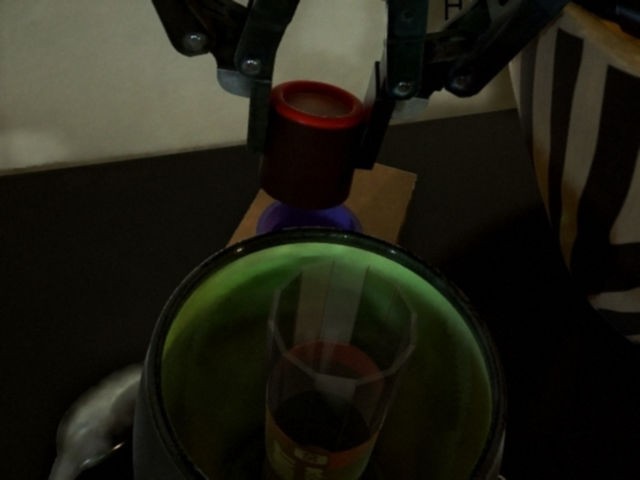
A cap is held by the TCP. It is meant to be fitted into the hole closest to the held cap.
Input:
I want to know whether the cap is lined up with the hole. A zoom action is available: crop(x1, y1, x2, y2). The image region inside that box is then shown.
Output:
crop(170, 10, 500, 340)
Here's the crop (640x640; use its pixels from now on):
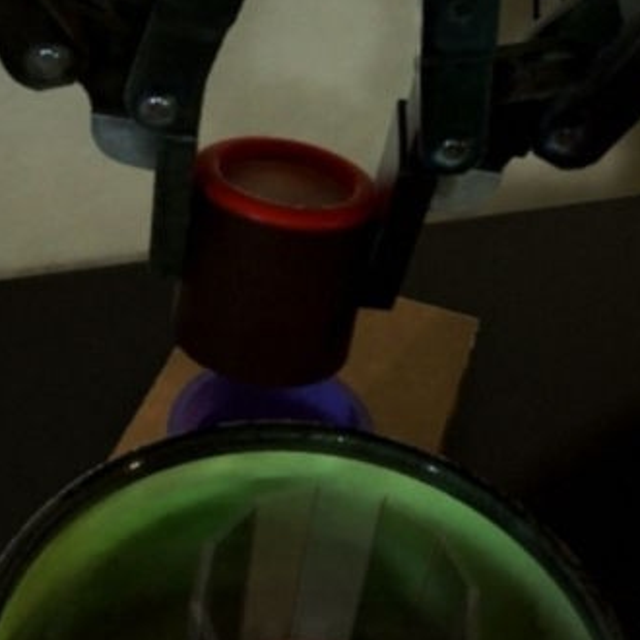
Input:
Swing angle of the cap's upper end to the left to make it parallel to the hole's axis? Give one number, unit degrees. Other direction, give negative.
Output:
4
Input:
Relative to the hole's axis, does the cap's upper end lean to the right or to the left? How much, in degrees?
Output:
Right, 4 deg
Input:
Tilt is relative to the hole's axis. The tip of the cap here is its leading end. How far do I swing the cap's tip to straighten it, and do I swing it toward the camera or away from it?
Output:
10°, away from the camera
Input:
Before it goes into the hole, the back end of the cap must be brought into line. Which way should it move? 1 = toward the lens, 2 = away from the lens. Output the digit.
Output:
1
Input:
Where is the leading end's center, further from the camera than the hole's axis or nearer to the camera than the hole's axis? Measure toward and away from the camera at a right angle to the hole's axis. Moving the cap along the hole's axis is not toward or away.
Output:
Nearer
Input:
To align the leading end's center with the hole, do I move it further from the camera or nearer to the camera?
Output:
Further
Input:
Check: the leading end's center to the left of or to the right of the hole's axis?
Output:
Left
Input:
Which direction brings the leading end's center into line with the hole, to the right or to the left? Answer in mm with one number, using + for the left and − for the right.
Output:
-4.6
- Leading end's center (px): (260, 336)
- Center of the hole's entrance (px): (271, 428)
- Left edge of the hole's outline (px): (179, 418)
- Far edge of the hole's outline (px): (277, 365)
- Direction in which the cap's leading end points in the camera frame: [-0.17, 0.79, 0.59]
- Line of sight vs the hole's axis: 44 deg
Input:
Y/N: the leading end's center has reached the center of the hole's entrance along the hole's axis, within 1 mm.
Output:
No
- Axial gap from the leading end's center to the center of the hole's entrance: 33.4 mm
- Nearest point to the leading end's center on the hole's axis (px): (283, 321)
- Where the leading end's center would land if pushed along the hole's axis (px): (250, 443)
